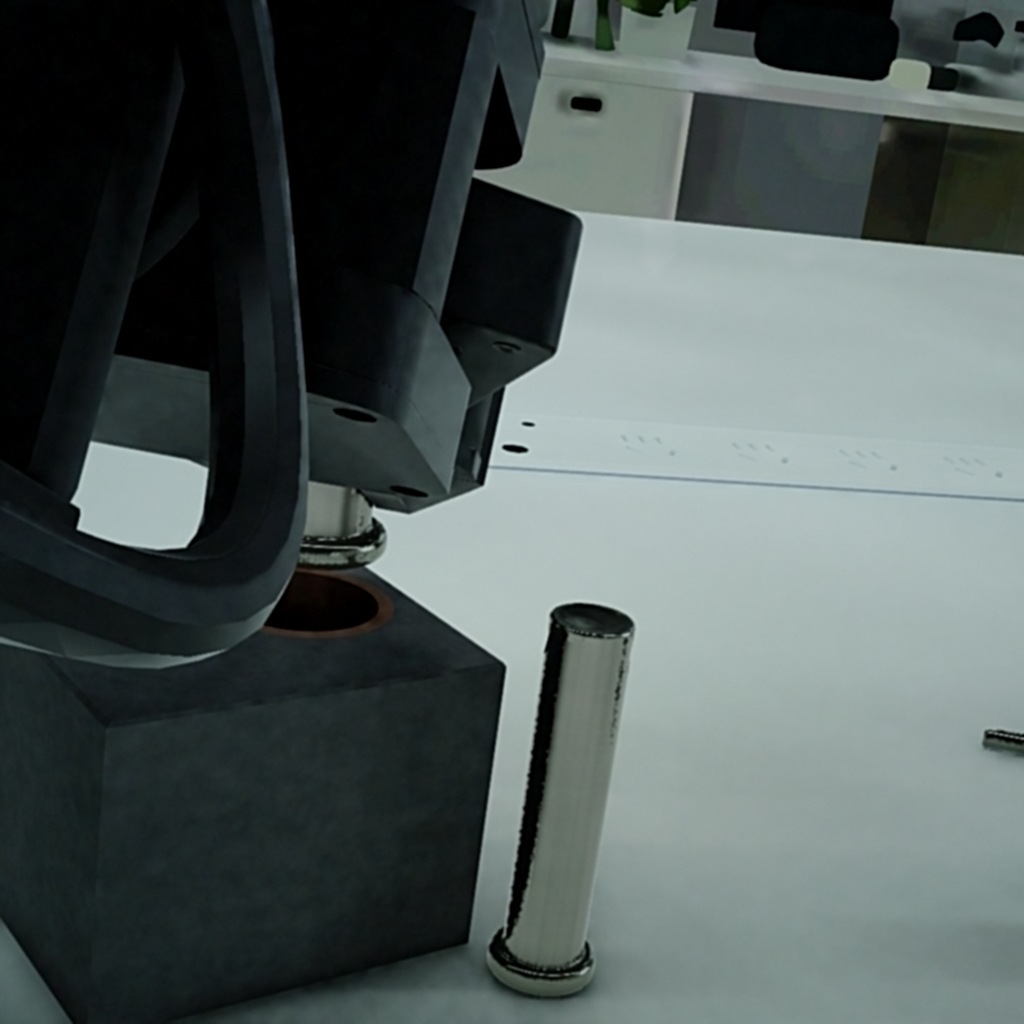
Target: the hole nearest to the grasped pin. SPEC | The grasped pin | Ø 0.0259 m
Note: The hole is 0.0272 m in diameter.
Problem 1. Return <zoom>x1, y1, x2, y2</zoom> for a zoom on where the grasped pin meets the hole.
<zoom>160, 410, 480, 730</zoom>
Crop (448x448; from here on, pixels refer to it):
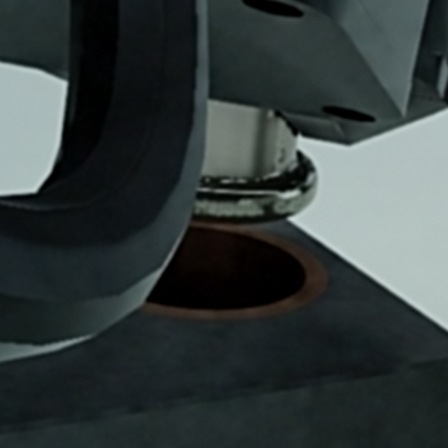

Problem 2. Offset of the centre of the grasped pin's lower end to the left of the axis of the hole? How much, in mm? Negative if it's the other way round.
-1

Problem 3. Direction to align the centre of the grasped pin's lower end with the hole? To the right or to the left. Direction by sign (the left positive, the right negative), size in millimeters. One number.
1

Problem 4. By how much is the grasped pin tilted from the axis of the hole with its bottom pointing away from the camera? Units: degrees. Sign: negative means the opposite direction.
0

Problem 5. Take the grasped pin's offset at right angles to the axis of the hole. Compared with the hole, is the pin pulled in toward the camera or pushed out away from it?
Pushed out

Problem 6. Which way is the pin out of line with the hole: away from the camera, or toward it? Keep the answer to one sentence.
It is out of line away from the camera.

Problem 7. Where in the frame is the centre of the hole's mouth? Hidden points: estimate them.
(194,266)

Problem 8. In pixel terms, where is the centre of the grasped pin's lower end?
(209,191)

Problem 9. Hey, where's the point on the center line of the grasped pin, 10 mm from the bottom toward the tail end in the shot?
(217,112)

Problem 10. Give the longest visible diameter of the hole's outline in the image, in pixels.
225

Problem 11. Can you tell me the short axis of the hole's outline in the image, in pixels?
82

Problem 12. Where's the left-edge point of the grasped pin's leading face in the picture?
(102,180)

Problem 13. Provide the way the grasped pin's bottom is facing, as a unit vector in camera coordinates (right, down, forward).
[-0.13, 0.95, 0.30]

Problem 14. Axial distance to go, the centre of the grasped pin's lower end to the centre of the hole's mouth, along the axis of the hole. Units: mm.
9 mm

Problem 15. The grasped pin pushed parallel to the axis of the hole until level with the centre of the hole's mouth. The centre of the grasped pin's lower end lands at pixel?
(202,260)

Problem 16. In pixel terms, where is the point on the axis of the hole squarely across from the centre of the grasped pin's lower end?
(201,195)

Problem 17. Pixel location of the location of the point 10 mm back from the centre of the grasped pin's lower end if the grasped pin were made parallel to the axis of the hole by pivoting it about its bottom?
(217,112)
